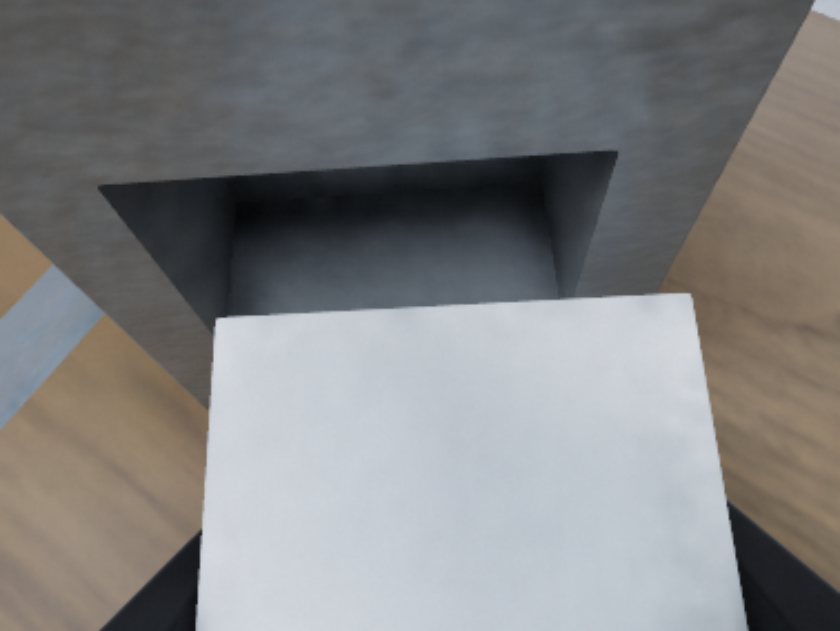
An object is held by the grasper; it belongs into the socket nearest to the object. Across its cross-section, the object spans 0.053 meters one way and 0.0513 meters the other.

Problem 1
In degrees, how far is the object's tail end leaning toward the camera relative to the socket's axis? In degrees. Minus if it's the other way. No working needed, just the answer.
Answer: -6
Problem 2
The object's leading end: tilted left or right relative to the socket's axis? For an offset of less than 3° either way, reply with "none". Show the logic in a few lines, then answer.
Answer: Leading end at [456, 350]
30 mm back along its center line: [468, 587]
If it were straight, that would be at [475, 586]
The difference has a component of 5.1 px left
At about 8.07 px/mm, that's 5.1 / 8.07 = 0.6 mm
Its tail end leans asin(0.6 / 30) = 1° that way, so its leading end points right
Answer: none
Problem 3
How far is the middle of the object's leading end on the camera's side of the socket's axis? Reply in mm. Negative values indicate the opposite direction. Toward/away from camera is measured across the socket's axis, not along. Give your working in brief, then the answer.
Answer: Leading end at [456, 350], socket at [380, 271]
Gap along the axis ≈ 9.5 mm
Pushed straight in, it lands at [451, 287]
Its miss has a component of 20.2 px away from the camera
Scale that way ≈ 2.85 px/mm
Offset = 20.2 / 2.85 = 7.1 mm
Answer: -7.1
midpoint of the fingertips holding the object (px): [465, 520]
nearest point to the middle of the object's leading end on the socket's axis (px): [383, 337]
